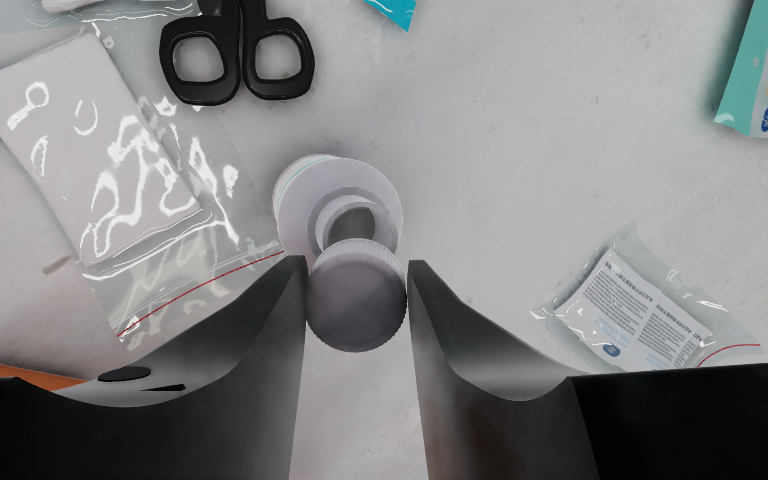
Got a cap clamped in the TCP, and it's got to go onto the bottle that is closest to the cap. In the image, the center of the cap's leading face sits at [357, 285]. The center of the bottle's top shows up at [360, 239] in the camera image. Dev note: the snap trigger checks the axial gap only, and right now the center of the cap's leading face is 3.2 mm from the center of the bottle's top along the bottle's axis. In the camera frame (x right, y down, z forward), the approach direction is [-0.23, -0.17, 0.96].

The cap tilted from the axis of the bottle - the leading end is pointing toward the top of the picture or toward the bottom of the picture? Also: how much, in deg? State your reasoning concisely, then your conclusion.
Leading end at [357, 285]
20 mm back along its center line: [354, 304]
If it were straight, that would be at [371, 304]
The difference has a component of 1.0 px toward the top of the picture
At about 3.72 px/mm, that's 1.0 / 3.72 = 0.3 mm
Its rear end leans asin(0.3 / 20) = 1° that way, so its leading end points toward the bottom of the picture
Answer: Down, 1 deg

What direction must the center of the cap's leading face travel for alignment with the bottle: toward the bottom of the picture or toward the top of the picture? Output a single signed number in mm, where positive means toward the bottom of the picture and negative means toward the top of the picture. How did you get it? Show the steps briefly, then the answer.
Leading end at [357, 285], bottle at [360, 239]
Gap along the axis ≈ 3.2 mm
Pushed straight on, it lands at [355, 282]
Its miss has a component of 42.3 px toward the bottom of the picture
Scale that way ≈ 3.29 px/mm
Offset = 42.3 / 3.29 = 12.9 mm
Answer: -12.9

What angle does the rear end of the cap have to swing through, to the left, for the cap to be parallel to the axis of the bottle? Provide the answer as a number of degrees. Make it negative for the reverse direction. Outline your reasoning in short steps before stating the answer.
Leading end at [357, 285]
20 mm back along its center line: [354, 304]
If it were straight, that would be at [371, 304]
The difference has a component of 16.2 px to the left
At about 3.8 px/mm, that's 16.2 / 3.8 = 4.3 mm
Its rear end leans asin(4.3 / 20) = 12° that way, so its leading end points to the right
Answer: -12

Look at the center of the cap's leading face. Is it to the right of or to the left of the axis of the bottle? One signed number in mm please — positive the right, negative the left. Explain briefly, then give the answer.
Leading end at [357, 285], bottle at [360, 239]
Gap along the axis ≈ 3.2 mm
Pushed straight on, it lands at [355, 282]
Its miss has a component of 5.8 px to the left
Scale that way ≈ 3.31 px/mm
Offset = 5.8 / 3.31 = 1.8 mm
Answer: -1.8

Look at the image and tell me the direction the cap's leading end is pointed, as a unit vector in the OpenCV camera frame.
[-0.01, -0.17, 0.99]

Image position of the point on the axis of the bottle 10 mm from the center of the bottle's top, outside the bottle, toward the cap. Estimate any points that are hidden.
[367, 246]

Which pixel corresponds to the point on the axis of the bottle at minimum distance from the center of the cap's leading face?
[362, 241]
